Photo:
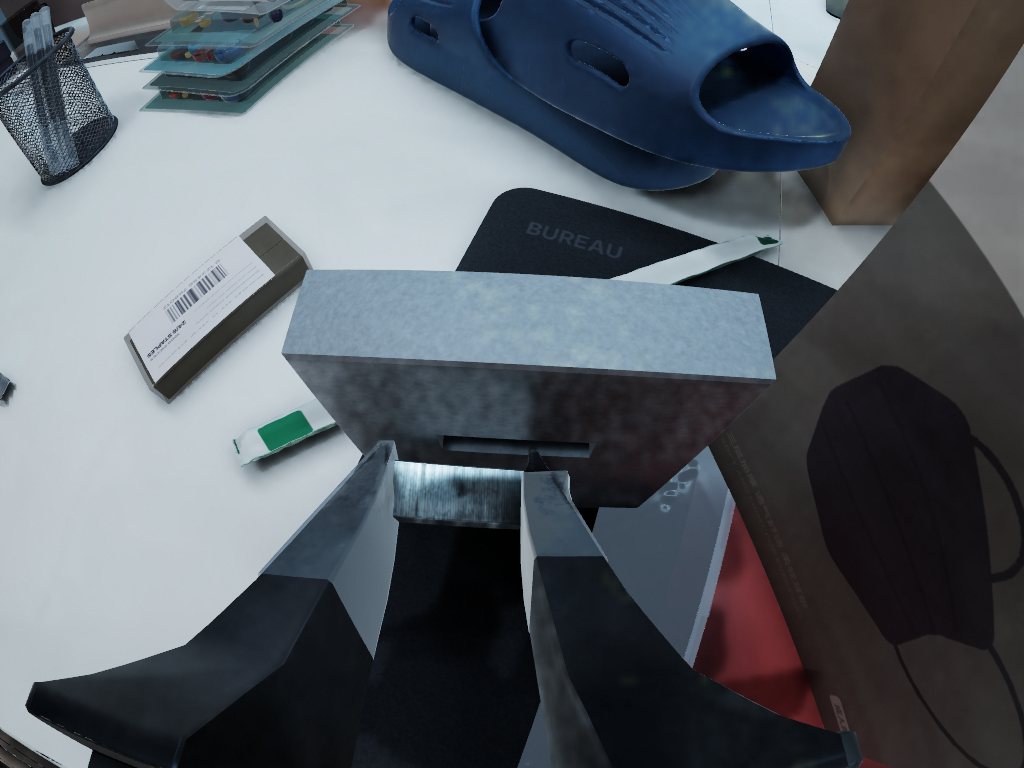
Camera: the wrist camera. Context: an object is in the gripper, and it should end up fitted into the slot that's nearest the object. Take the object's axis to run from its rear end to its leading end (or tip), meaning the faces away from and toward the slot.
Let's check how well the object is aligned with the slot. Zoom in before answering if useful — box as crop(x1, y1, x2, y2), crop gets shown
crop(230, 200, 750, 720)
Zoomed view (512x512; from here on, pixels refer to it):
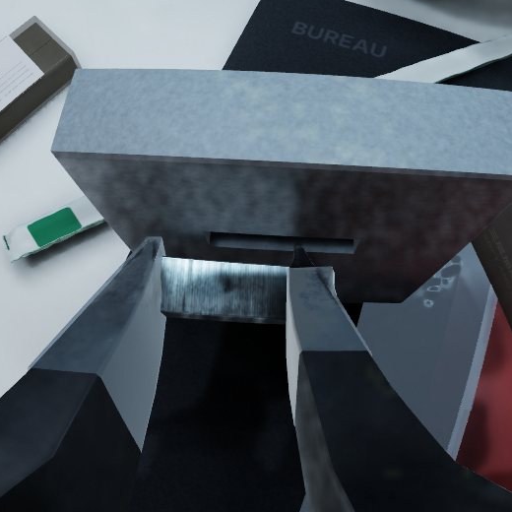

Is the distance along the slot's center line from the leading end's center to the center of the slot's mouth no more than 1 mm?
No
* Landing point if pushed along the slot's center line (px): (223, 243)
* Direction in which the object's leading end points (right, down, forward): [0.01, -0.89, 0.45]
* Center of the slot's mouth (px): (281, 243)

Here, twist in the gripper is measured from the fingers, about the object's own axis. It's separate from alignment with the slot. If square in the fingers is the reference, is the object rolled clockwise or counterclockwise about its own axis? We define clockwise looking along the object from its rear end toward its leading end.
Clockwise

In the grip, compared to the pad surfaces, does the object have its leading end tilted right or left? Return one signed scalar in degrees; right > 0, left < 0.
0.0
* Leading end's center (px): (221, 264)
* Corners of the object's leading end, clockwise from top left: (155, 254), (289, 264), (284, 272), (157, 262)
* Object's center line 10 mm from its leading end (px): (219, 307)

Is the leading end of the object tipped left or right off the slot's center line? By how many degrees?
2.3° left

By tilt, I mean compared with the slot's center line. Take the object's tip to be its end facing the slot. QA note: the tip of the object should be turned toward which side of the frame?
Right

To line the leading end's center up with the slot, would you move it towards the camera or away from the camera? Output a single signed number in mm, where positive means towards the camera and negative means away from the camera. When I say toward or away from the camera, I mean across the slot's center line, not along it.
3.1

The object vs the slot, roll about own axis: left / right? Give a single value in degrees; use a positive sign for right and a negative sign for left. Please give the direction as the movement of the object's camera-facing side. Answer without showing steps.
9.4

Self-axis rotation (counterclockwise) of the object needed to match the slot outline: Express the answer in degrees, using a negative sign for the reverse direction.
9.4
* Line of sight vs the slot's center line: 71.6°
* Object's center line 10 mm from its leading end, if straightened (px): (217, 307)
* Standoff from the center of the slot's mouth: 5.0 mm

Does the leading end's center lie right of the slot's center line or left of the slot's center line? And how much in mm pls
13.0 mm left

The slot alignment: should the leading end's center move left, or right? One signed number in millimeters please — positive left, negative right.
-13.0
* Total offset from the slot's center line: 13.4 mm
